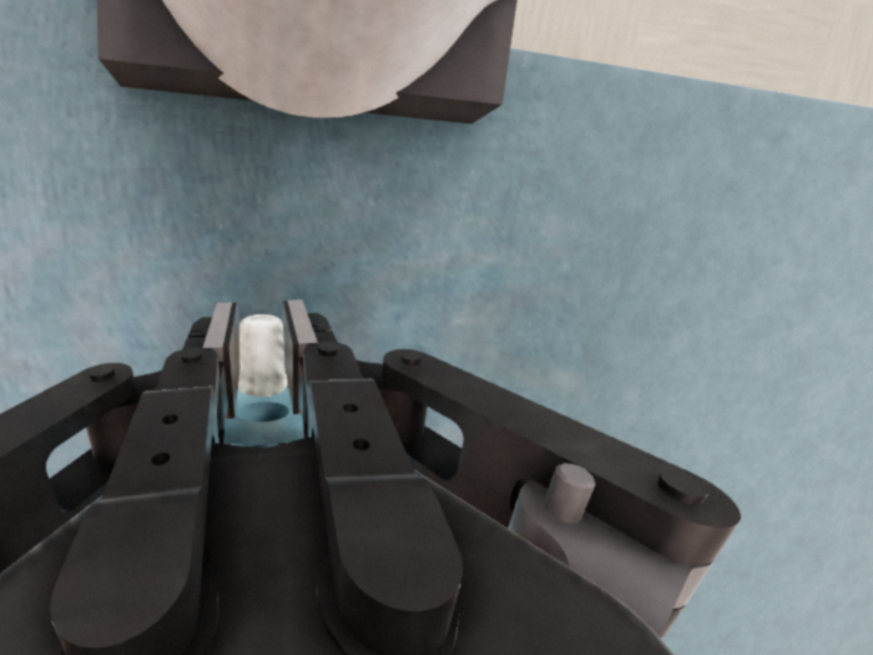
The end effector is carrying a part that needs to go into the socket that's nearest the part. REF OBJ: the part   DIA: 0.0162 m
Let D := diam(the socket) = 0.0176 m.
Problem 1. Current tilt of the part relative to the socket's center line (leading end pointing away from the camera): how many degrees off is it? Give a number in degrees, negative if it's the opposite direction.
9
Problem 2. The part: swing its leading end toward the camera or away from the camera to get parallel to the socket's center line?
Toward
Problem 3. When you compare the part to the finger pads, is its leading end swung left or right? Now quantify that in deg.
Left, 1°
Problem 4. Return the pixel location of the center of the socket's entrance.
(263, 411)
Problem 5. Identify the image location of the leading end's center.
(262, 385)
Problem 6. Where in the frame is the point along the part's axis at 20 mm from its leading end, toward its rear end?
(261, 329)
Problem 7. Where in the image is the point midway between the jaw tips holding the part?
(261, 336)
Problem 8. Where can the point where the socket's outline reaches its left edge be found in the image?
(237, 412)
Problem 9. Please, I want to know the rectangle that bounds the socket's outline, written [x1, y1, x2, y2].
[237, 401, 289, 422]
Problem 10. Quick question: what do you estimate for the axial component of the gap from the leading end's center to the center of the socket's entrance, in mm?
9.0 mm
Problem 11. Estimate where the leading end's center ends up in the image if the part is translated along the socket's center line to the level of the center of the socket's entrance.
(263, 411)
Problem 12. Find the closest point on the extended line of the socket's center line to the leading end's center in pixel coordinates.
(262, 385)
